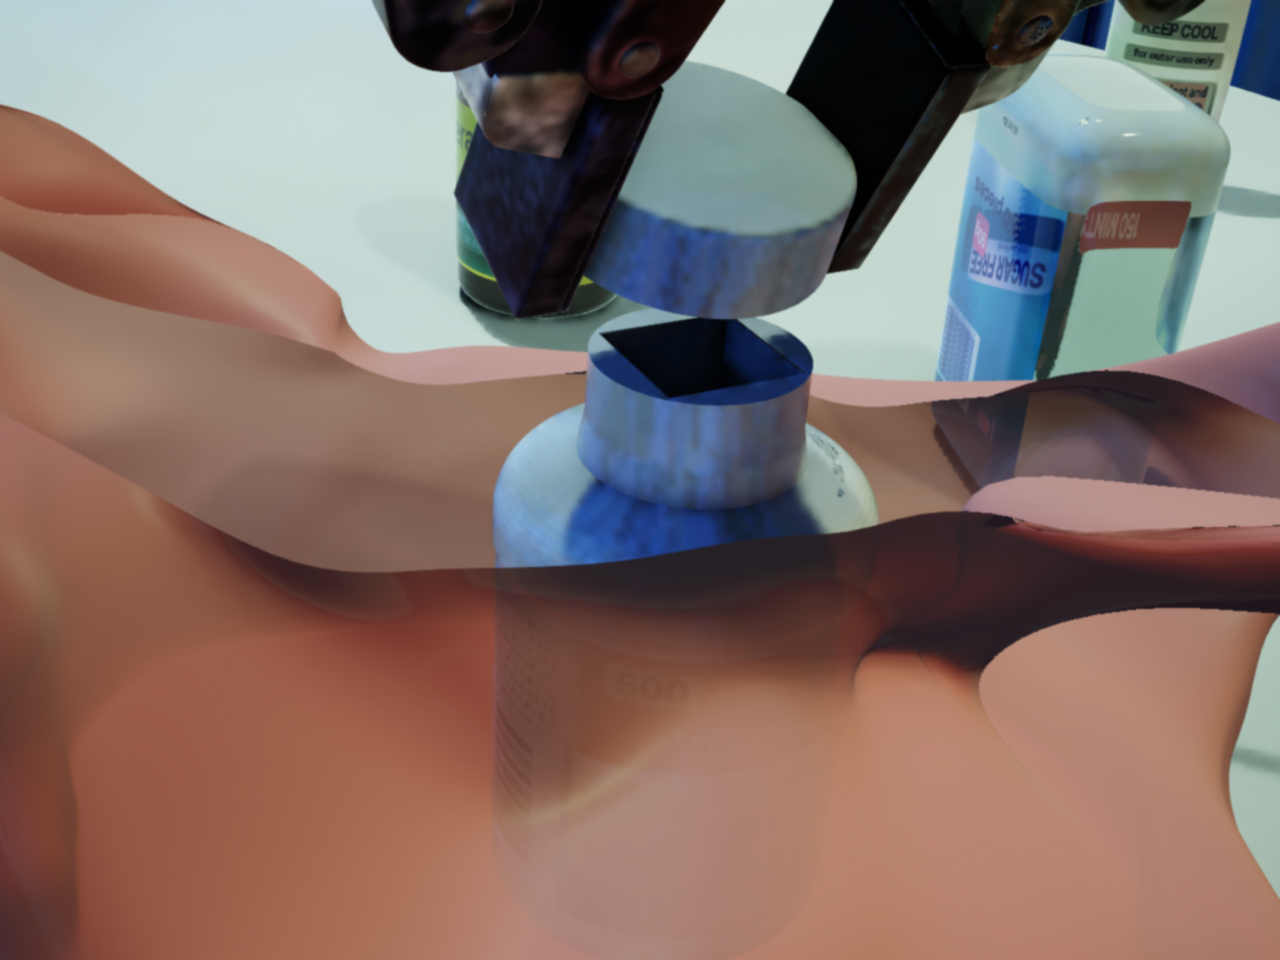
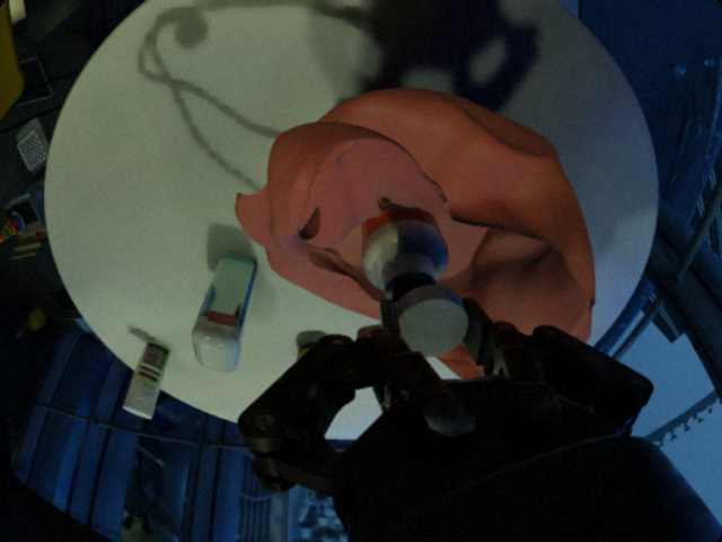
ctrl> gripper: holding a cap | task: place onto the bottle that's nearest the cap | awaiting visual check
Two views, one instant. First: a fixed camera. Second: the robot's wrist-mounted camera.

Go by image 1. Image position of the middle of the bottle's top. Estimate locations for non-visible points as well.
(700, 352)
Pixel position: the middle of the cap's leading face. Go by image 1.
(681, 221)
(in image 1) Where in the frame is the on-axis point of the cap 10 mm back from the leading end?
(699, 154)
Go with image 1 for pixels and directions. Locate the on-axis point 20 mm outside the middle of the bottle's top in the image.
(712, 214)
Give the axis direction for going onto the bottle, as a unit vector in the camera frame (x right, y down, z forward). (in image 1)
[-0.06, 0.86, 0.51]
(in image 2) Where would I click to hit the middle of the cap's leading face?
(427, 316)
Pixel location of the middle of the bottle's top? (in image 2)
(411, 290)
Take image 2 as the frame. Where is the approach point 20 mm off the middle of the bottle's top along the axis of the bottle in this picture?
(415, 318)
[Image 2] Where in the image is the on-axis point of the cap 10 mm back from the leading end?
(431, 327)
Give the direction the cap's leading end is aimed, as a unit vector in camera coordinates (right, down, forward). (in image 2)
[0.01, -0.48, 0.88]
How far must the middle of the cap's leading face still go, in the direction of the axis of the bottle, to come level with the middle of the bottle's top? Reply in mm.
20.7 mm
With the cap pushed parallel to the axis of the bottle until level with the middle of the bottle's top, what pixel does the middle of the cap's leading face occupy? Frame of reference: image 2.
(421, 287)
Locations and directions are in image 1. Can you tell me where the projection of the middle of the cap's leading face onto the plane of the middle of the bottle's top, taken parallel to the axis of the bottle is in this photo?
(669, 366)
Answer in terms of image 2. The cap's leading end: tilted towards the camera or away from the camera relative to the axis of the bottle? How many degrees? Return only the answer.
15.4 deg away
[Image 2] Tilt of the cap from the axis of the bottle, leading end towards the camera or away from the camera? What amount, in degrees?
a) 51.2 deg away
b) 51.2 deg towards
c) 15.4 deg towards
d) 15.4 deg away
d
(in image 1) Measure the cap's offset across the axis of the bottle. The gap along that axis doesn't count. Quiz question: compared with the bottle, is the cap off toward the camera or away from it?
Toward it
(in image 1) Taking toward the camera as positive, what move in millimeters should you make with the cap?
-5.2 mm
